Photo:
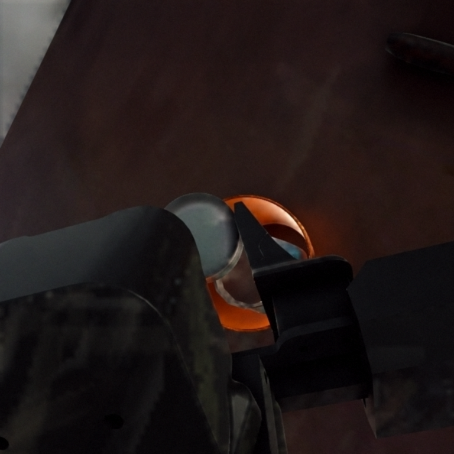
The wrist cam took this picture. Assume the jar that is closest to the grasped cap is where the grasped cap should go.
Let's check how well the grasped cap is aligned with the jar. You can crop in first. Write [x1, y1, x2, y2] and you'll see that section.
[70, 90, 330, 350]
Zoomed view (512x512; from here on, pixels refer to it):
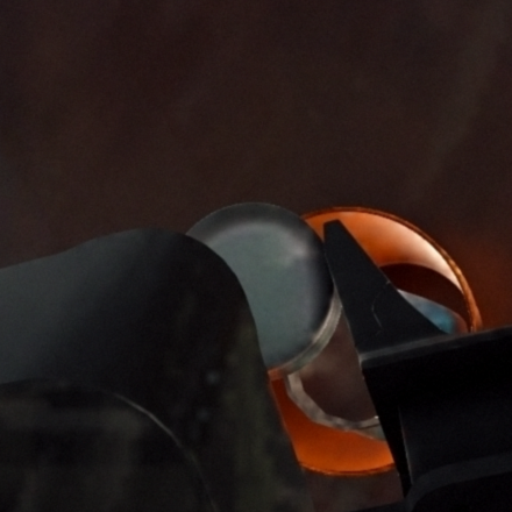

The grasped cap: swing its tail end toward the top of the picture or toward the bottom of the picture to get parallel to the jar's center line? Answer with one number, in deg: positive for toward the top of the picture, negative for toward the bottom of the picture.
-10

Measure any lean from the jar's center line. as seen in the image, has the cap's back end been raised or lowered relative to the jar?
it's been raised.

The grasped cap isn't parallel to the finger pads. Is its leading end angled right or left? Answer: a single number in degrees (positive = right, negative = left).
-1

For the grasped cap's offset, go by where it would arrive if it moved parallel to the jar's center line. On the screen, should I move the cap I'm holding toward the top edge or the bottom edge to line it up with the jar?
bottom

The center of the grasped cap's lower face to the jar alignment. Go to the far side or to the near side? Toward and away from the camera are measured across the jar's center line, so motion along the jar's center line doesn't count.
Near side

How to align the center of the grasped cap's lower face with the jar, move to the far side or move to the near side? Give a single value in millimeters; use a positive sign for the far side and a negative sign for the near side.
-19.1

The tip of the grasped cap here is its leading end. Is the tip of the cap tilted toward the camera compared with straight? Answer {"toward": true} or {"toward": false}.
{"toward": false}

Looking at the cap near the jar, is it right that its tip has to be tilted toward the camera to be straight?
Yes

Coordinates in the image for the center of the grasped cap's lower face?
(259, 297)

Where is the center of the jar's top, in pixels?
(344, 359)

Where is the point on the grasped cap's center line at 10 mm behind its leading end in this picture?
(248, 288)

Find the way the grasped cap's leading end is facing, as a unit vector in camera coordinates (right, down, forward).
[0.19, 0.26, 0.95]

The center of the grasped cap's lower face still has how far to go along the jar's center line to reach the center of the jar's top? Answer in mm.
13.0 mm

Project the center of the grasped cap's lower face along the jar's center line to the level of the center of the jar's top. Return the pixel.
(277, 300)

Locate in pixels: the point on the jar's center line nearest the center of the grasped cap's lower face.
(329, 361)
